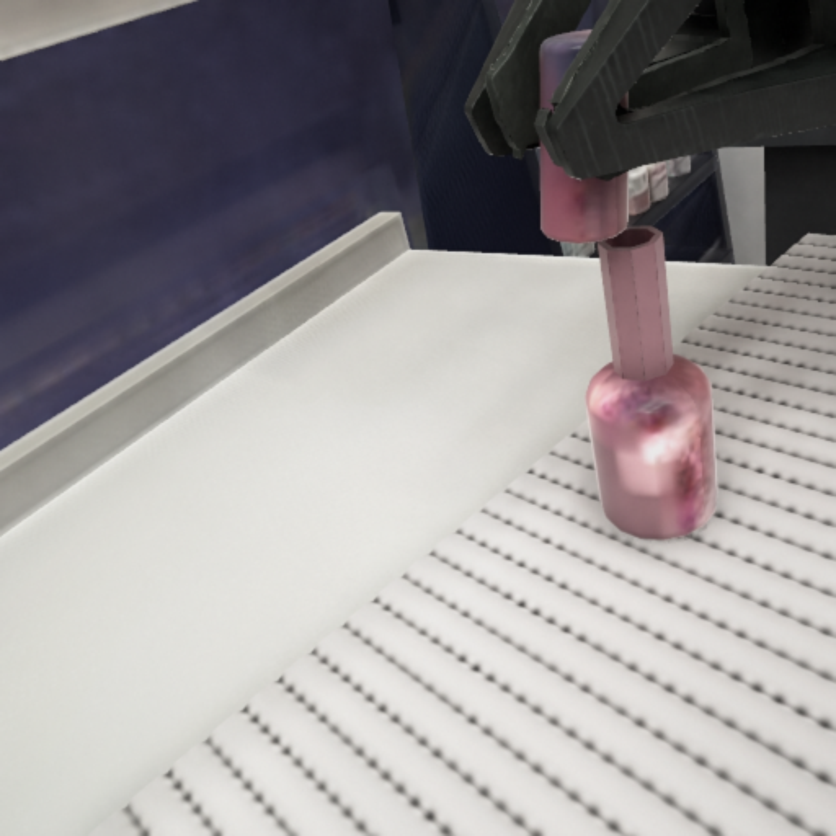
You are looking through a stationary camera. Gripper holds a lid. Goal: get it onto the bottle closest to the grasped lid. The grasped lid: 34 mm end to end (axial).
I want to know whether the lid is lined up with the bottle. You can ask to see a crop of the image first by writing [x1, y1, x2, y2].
[360, 0, 810, 450]
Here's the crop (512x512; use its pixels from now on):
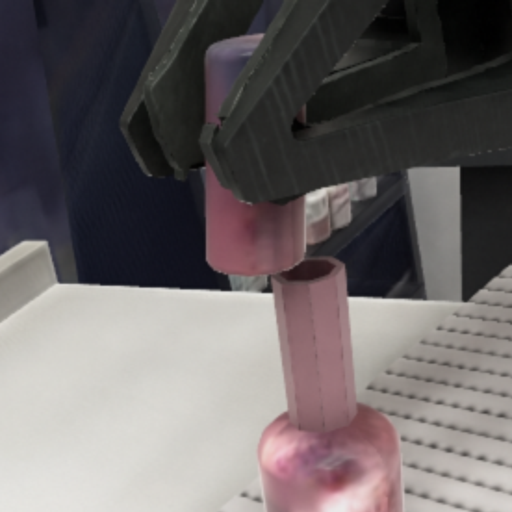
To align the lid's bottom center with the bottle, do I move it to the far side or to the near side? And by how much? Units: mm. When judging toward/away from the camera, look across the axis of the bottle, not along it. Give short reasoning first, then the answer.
Bottom at (255, 260), bottle at (307, 270)
Gap along the axis ≈ 5.5 mm
Pushed straight on, it lands at (259, 290)
Its miss has a component of 12.1 px to the near side
Scale that way ≈ 2.24 px/mm
Offset = 12.1 / 2.24 = 5.4 mm
=> far side, 5.4 mm
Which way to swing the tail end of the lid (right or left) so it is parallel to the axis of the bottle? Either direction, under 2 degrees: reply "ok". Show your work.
Bottom at (255, 260)
30 mm back along its center line: (255, 67)
If it were straight, that would be at (230, 71)
The difference has a component of 25.4 px right
At about 6.91 px/mm, that's 25.4 / 6.91 = 3.7 mm
Its tail end leans asin(3.7 / 30) = 7° that way, so its bottom points left
=> left
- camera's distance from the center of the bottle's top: 16.7 cm
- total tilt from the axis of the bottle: 7 degrees
